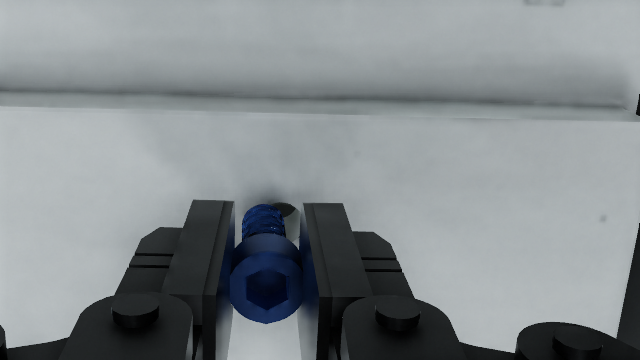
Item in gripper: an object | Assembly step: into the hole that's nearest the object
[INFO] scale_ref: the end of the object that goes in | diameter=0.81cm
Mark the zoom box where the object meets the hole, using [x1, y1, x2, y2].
[200, 150, 350, 300]
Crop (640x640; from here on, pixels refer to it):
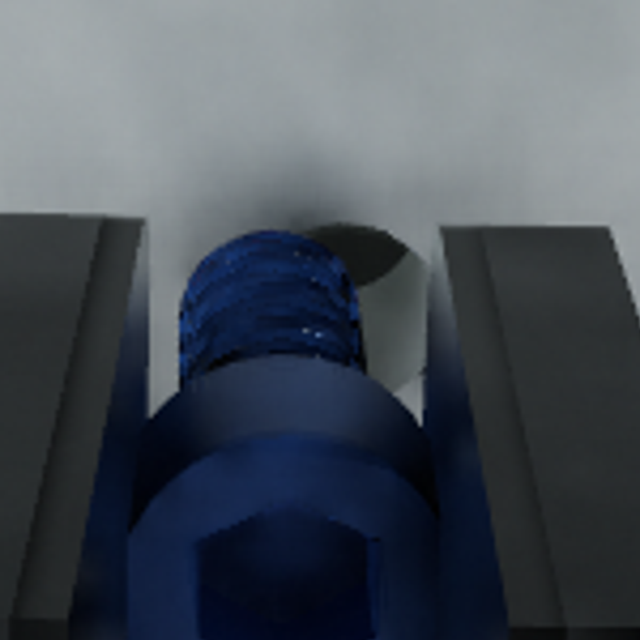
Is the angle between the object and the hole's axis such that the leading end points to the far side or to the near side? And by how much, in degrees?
0 degrees
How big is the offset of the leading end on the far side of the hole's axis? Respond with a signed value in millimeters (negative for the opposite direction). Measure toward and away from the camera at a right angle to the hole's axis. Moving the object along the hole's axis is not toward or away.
-2
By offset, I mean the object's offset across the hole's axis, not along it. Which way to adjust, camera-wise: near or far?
Far.
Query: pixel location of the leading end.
[269, 309]
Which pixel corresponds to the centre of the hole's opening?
[343, 317]
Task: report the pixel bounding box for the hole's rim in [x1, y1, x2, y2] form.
[247, 226, 438, 405]
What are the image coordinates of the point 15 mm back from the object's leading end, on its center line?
[277, 445]
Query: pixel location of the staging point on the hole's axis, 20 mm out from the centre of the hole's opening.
[362, 504]
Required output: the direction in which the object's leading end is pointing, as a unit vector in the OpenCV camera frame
[-0.10, -0.32, 0.94]
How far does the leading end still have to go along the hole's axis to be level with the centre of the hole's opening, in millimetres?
2 mm
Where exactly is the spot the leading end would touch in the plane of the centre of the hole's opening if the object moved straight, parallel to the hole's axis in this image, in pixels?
[268, 290]
